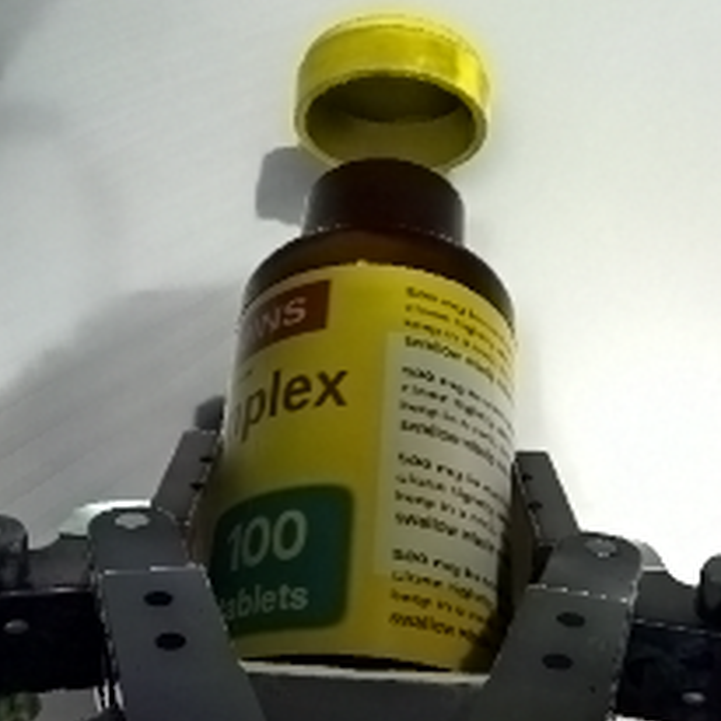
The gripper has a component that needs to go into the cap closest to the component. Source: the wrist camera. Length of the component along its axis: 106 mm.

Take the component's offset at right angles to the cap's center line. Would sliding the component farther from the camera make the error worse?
No
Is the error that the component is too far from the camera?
No
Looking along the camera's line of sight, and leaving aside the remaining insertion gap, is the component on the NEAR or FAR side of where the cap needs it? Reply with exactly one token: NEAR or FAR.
NEAR
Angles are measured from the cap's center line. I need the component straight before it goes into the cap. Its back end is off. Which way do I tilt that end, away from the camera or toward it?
Away from the camera.
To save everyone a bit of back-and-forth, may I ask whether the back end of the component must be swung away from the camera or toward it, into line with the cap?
Away
